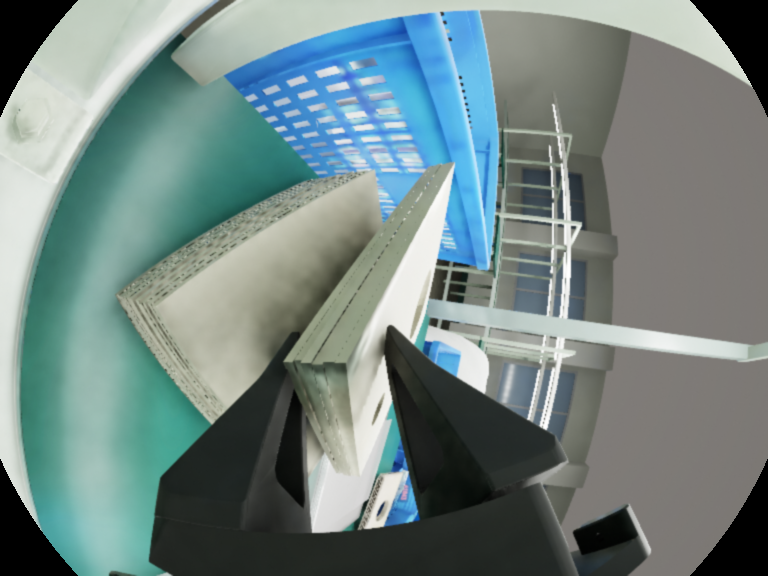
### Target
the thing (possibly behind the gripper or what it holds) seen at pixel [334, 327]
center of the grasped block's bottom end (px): (381,326)
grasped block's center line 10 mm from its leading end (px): (395,330)
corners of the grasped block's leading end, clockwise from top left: (428,165), (406,316), (336,473), (282,360)
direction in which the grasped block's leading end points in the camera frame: [-0.94, -0.27, 0.22]
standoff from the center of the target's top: 25 mm
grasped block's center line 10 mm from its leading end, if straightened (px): (395,328)
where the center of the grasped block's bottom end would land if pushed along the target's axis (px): (349,319)

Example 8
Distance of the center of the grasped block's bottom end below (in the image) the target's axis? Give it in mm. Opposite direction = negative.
-8

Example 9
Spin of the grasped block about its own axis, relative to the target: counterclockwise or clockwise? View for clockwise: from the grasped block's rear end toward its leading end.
counterclockwise

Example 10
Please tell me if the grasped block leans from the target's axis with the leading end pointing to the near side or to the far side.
near side

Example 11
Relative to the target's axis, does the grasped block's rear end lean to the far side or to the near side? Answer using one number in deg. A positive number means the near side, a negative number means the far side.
-12

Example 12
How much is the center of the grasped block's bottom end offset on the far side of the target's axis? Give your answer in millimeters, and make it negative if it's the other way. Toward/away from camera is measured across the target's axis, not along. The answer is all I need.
16

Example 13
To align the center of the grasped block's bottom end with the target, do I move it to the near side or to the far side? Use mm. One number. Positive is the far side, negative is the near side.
-16

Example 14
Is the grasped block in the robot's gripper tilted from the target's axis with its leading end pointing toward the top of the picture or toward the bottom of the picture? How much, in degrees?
6 degrees up

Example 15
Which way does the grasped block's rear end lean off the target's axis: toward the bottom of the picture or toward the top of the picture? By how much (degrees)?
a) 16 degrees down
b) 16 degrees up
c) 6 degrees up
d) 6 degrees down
d
